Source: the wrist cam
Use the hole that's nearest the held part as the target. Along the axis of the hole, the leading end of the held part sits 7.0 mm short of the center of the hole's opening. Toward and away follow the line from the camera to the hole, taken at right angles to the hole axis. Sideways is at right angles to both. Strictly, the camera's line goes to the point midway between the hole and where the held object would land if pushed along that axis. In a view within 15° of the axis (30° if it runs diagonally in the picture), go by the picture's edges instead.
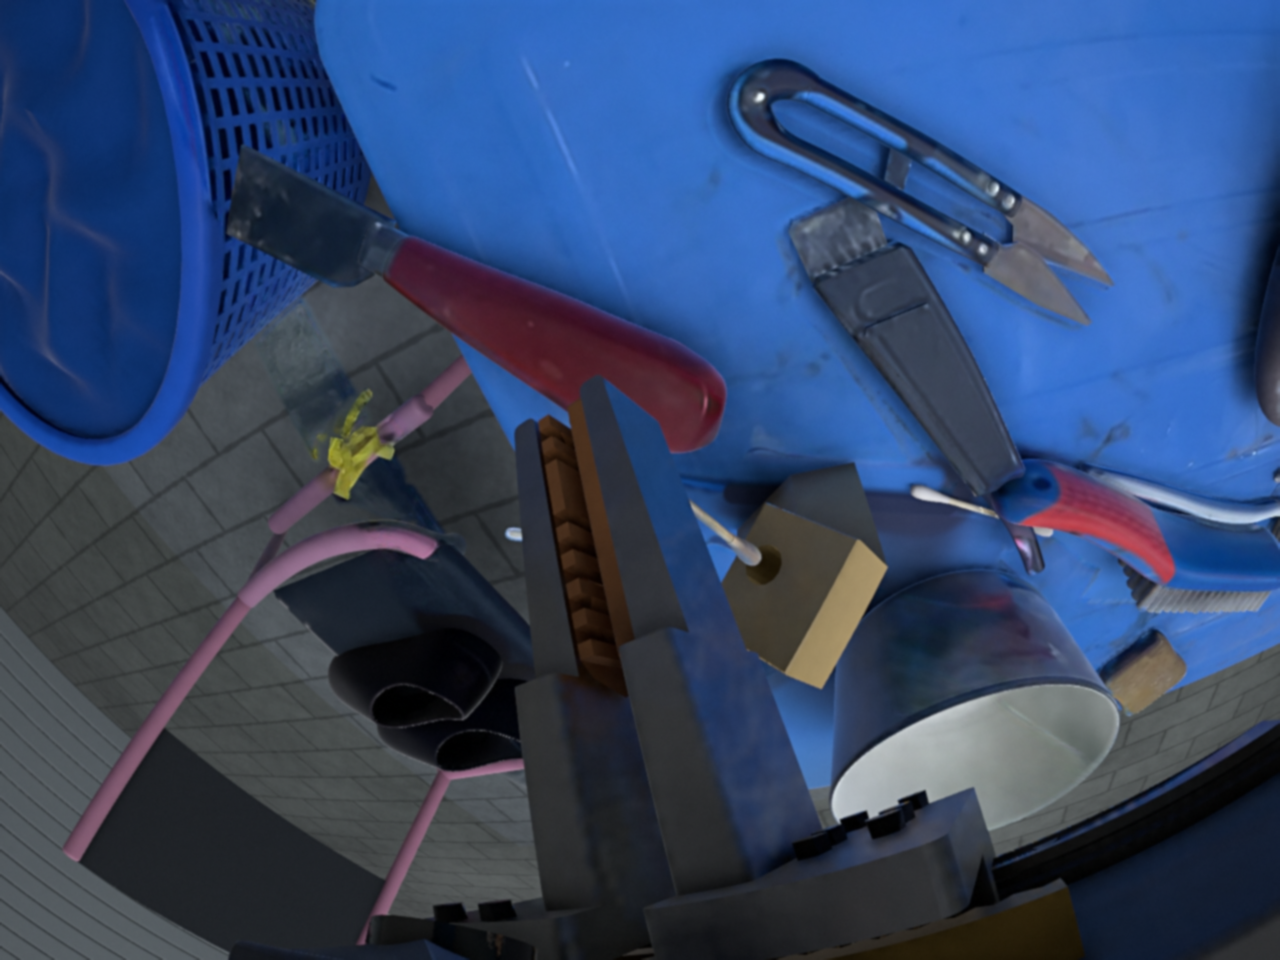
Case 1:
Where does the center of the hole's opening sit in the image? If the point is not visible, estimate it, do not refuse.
(763, 564)
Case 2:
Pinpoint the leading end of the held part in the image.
(755, 559)
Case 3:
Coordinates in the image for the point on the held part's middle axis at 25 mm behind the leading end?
(708, 521)
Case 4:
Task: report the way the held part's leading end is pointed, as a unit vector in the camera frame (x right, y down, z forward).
[0.53, 0.41, 0.74]
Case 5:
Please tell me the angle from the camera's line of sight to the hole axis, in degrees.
36.6°
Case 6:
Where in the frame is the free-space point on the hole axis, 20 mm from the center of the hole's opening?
(719, 535)
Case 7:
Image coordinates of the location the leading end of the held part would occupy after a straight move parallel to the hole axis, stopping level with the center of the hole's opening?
(770, 568)
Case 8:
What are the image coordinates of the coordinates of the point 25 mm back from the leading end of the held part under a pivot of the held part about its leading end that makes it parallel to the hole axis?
(694, 518)
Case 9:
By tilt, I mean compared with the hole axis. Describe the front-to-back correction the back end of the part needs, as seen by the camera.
Leaning away from the camera
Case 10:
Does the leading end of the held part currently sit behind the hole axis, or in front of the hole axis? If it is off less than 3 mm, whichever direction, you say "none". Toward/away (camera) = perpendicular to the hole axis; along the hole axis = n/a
none
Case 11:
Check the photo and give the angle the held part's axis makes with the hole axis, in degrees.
8.5°
